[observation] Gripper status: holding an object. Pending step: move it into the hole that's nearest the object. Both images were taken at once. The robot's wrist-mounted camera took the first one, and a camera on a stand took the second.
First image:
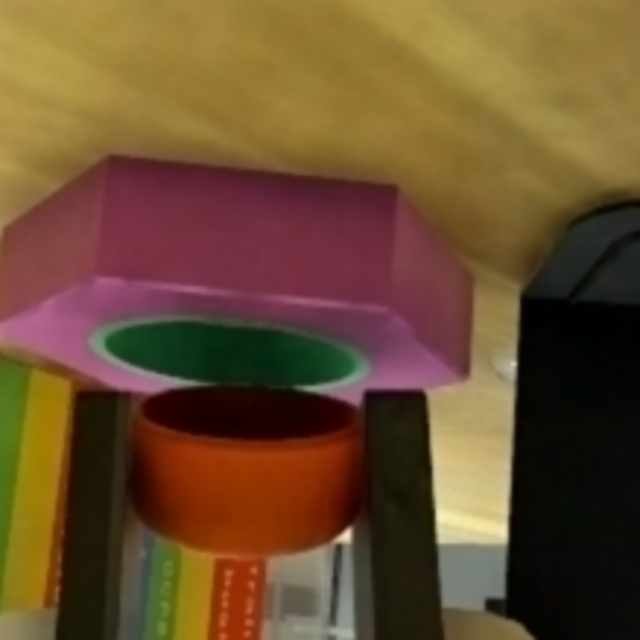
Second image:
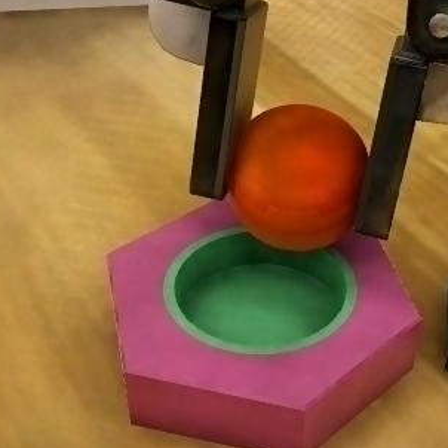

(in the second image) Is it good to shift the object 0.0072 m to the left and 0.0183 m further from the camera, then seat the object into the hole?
No. That move goes the wrong way. Swing the object's back end 2.4° to the right and 26.1° further from the camera, pivoting on its leading end. Shift the object 0.0072 m to the left and 0.0183 m nearer to the camera. Then guide it straight in.
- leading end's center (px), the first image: x=247, y=410
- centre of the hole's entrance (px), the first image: x=229, y=358
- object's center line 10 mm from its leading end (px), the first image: x=244, y=489
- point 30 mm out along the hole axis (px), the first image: x=208, y=573
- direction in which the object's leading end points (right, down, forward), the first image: [0.03, -0.97, -0.25]
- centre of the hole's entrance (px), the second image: x=261, y=284
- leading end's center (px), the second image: x=299, y=190
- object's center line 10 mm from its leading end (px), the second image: x=298, y=166
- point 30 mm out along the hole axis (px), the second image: x=263, y=162
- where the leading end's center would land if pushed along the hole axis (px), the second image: x=297, y=230
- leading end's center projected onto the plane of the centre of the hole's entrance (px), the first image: x=255, y=321
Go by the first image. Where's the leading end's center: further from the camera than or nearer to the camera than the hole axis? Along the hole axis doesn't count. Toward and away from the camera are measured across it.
nearer
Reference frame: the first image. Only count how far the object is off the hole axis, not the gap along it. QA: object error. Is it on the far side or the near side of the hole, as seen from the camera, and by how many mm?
Near side, 19.5 mm
